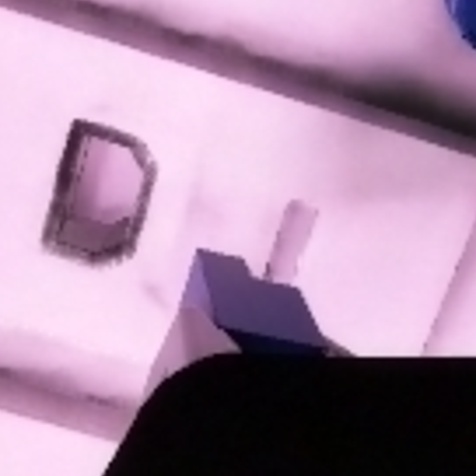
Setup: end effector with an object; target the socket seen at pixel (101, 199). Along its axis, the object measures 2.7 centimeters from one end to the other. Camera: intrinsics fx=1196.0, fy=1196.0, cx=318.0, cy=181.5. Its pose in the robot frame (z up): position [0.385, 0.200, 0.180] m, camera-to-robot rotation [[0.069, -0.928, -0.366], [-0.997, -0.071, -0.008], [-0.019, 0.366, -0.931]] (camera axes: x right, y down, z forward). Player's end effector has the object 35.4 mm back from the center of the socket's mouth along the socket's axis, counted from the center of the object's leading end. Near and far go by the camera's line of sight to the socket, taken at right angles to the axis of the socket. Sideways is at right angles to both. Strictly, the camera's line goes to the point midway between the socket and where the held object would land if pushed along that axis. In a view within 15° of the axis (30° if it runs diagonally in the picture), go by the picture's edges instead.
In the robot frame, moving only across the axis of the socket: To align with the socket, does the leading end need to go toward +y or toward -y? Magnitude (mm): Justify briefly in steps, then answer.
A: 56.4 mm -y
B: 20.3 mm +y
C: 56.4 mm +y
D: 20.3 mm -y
Move to the right ≈ -19.4 mm, along [-0.28, -0.96, 0.00]
Move further from the camera ≈ 5.9 mm, along [-0.96, 0.28, 0.00]
y: -19.4 × -0.96 + 5.9 × 0.28 = 20.3 mm
=> B
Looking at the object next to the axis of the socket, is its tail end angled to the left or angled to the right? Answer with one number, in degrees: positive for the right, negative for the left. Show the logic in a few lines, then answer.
Leading end at [212, 319]
10 mm back along its center line: [223, 356]
If it were straight, that would be at [203, 360]
The difference has a component of 16.8 px to the right
At about 8.72 px/mm, that's 16.8 / 8.72 = 1.9 mm
Its tail end leans asin(1.9 / 10) = 11° that way, so its leading end points to the left
=> +11
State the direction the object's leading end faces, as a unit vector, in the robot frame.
[-0.07, 0.22, -0.97]
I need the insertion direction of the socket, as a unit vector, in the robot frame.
[0.00, 0.00, -1.00]
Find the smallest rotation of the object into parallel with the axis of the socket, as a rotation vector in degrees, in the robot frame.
[-13, -4, 0]
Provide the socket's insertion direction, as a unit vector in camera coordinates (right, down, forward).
[0.02, -0.37, 0.93]
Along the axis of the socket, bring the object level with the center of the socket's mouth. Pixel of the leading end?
[236, 207]
